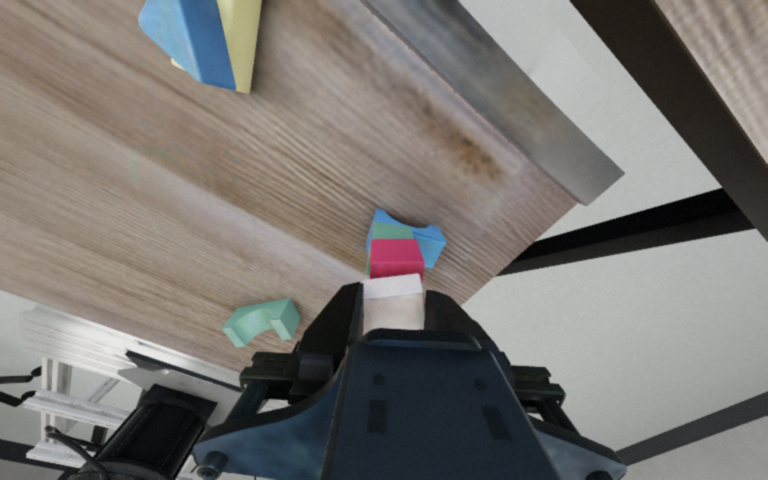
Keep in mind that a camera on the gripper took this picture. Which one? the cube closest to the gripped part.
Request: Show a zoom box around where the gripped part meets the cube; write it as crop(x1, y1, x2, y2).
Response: crop(350, 240, 460, 350)
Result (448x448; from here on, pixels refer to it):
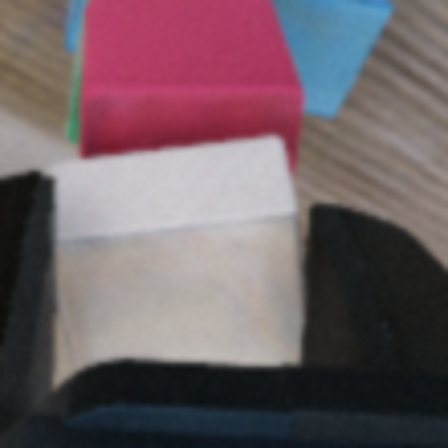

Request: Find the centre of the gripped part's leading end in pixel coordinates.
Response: (178, 230)

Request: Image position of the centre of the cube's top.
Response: (187, 185)

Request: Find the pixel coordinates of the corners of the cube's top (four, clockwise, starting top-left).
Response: (78, 90), (307, 93), (284, 270), (79, 267)

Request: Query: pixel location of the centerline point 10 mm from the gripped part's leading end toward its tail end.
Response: (181, 286)

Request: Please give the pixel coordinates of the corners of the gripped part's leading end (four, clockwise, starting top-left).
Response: (46, 159), (282, 131), (298, 294), (87, 316)

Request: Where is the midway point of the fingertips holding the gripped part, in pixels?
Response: (179, 275)

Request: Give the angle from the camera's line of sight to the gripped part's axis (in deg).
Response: 43

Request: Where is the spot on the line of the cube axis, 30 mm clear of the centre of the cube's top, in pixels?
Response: (203, 364)

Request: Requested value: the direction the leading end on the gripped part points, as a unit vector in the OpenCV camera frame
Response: [0.00, -0.49, 0.87]

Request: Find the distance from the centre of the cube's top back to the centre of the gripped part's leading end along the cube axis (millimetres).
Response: 3.7

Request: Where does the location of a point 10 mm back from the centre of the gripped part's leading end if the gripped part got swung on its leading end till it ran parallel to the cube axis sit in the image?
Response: (182, 284)

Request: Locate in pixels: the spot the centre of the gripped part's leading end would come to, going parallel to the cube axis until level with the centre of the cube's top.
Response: (177, 211)

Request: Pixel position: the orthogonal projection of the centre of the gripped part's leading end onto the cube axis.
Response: (188, 203)

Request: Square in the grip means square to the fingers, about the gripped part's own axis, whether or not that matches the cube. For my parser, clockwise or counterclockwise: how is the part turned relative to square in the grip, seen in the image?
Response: counterclockwise

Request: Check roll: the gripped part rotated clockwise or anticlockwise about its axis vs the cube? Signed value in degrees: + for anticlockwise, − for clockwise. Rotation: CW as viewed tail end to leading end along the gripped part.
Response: 10

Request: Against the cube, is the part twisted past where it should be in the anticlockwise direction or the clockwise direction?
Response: anticlockwise

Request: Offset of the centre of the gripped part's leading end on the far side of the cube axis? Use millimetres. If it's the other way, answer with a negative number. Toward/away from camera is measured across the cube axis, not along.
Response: 4.5

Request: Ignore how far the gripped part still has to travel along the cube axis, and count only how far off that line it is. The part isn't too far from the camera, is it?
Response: Yes, it is.

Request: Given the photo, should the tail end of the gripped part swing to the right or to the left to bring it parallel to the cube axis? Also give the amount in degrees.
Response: 1° right
